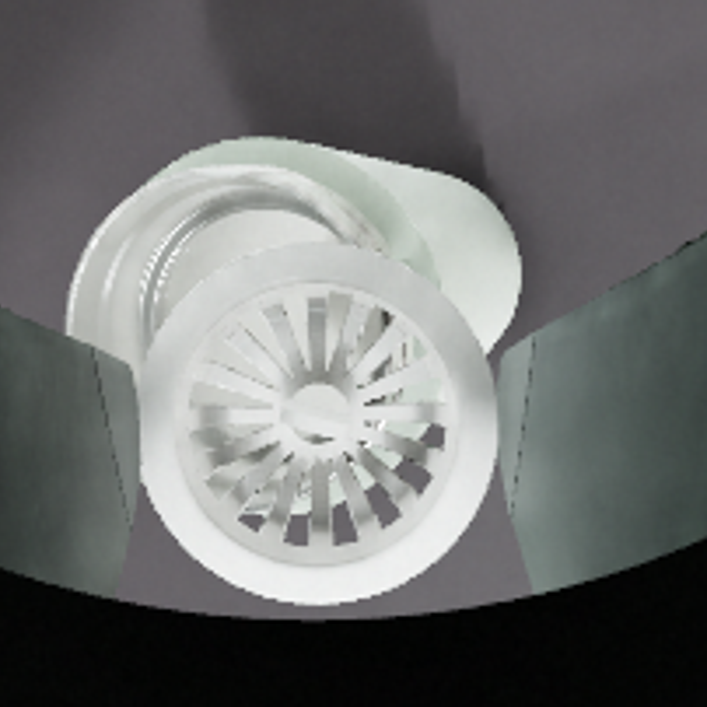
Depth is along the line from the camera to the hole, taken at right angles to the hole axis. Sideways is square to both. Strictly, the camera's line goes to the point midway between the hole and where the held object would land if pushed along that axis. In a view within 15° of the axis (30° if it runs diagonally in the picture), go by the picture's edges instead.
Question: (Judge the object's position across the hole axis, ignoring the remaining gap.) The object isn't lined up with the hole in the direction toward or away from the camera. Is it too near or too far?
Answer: Too near

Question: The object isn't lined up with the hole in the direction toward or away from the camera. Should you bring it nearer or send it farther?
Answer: Farther

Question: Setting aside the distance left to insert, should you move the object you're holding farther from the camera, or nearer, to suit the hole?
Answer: Farther

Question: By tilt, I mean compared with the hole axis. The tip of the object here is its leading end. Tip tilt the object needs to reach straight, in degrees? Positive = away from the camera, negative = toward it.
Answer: -16°

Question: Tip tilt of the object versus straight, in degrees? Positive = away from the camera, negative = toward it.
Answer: +16°

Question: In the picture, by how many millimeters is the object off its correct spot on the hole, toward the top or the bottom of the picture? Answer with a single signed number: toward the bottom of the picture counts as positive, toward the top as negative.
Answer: +14.6 mm
